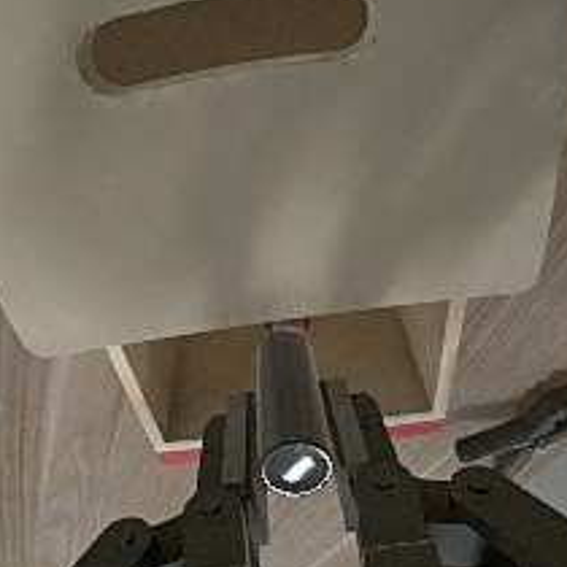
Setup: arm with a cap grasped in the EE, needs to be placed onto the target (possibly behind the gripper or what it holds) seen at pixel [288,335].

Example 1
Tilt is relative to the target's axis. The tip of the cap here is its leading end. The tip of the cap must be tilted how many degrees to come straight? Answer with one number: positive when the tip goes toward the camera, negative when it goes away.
+14°

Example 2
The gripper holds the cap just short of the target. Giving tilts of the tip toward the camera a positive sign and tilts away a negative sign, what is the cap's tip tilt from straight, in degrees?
-14°

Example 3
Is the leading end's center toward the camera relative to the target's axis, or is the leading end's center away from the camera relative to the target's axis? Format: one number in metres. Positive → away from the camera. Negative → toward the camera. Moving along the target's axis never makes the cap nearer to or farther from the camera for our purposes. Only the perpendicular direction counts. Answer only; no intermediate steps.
-0.0023
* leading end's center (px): (284, 355)
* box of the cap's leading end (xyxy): [256, 329, 312, 379]
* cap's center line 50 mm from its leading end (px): (295, 453)
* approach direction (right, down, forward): [-0.07, -0.72, 0.69]
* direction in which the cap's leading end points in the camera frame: [-0.07, -0.54, 0.84]
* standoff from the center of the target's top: 0.0126 m
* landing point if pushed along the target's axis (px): (282, 330)
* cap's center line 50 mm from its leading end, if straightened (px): (294, 484)
